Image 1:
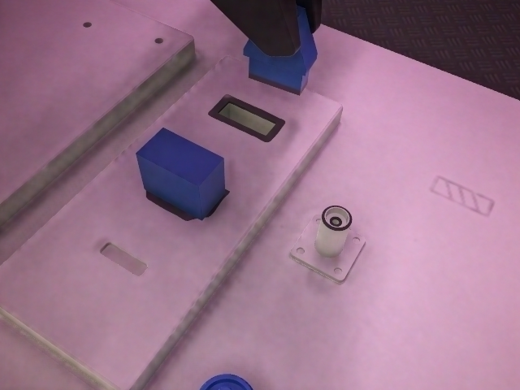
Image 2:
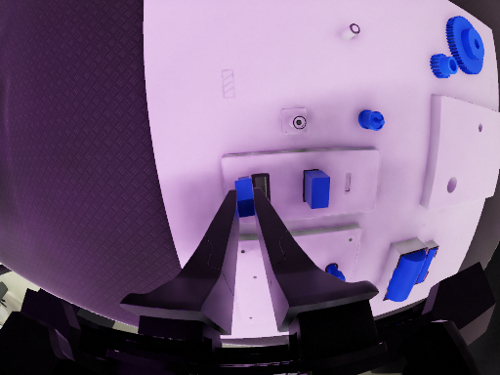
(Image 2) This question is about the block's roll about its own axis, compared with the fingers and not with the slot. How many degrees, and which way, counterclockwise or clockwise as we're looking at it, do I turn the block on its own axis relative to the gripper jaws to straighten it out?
5.6 degrees clockwise
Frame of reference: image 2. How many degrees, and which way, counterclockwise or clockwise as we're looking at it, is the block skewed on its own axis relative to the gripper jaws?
5.6 degrees counterclockwise
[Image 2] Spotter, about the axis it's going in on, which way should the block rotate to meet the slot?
Clockwise
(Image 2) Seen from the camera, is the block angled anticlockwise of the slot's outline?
Yes
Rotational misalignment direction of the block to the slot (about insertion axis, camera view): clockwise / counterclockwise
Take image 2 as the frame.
counterclockwise
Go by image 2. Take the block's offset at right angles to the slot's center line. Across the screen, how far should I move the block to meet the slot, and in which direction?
9.8 mm to the right
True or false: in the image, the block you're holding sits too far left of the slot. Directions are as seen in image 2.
True
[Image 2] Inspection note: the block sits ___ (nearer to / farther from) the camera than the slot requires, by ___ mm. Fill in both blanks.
Nearer to, 5.6 mm
